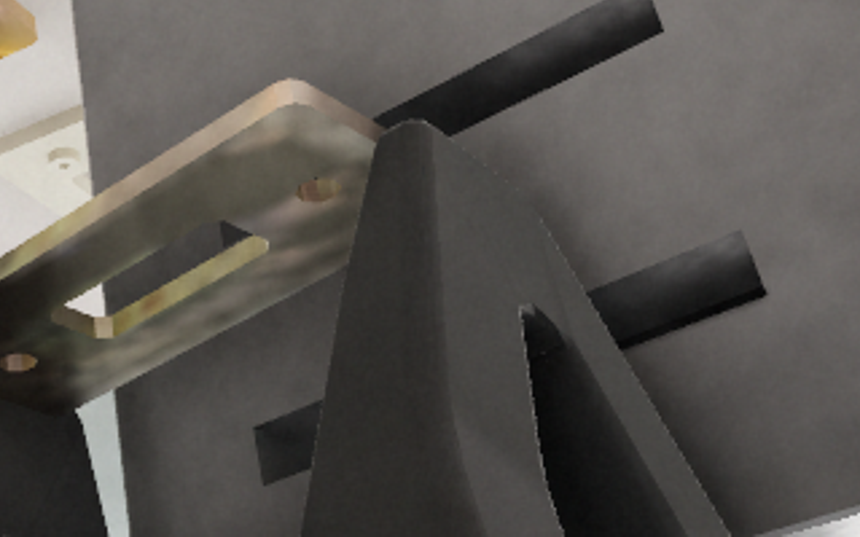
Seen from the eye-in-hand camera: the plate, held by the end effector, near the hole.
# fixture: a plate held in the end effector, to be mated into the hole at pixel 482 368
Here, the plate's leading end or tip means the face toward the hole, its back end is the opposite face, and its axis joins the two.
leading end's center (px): x=242, y=309
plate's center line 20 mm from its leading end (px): x=65, y=232
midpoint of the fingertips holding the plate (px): x=210, y=282
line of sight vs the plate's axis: 46 deg
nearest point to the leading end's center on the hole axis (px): x=338, y=306
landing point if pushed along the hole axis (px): x=388, y=368
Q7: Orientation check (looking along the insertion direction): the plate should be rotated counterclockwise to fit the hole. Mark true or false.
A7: False
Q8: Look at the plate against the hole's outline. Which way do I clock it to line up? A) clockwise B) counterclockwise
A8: A
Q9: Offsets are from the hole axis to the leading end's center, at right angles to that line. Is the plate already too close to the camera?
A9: No
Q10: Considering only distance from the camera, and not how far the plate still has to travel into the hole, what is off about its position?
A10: It is too far from the camera
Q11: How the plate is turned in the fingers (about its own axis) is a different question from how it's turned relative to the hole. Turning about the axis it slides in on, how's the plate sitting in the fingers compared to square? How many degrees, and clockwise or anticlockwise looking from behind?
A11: 2 degrees anticlockwise
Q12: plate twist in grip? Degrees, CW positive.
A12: -2°
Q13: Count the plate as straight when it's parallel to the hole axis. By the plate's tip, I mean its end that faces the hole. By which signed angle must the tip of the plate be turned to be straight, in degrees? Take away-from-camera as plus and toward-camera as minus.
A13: +4°
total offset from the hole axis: 10 mm
